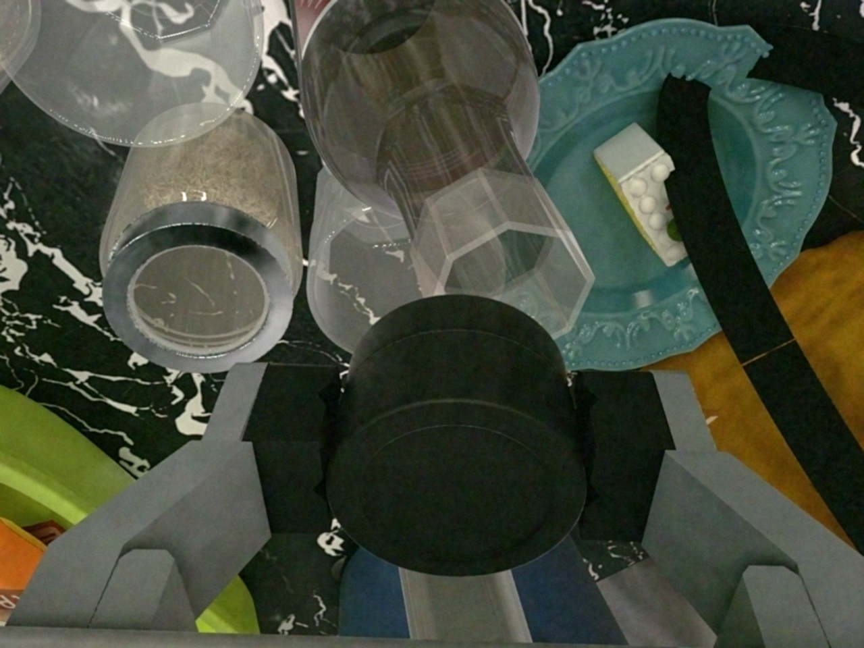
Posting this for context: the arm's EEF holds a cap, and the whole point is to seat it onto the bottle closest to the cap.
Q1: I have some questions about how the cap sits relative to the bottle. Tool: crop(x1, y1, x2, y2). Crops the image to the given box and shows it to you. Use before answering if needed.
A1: crop(140, 148, 640, 648)
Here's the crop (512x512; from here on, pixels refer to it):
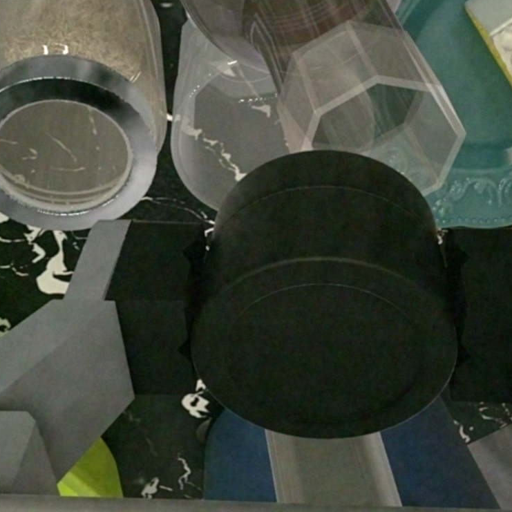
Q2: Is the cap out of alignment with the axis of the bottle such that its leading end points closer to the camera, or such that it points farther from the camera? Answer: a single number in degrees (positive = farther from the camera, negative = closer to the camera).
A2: 6
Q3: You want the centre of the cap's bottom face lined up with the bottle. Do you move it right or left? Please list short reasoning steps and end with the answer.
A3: Leading end at (324, 241), bottle at (381, 151)
Gap along the axis ≈ 16.7 mm
Pushed straight on, it lands at (304, 175)
Its miss has a component of 80.7 px left
Scale that way ≈ 6.02 px/mm
Offset = 80.7 / 6.02 = 13.4 mm
Answer: Right
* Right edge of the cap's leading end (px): (433, 213)
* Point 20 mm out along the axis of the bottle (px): (417, 228)
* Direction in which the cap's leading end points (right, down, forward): [0.04, -0.57, 0.82]
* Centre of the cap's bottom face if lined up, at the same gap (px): (410, 214)
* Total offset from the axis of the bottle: 13.5 mm
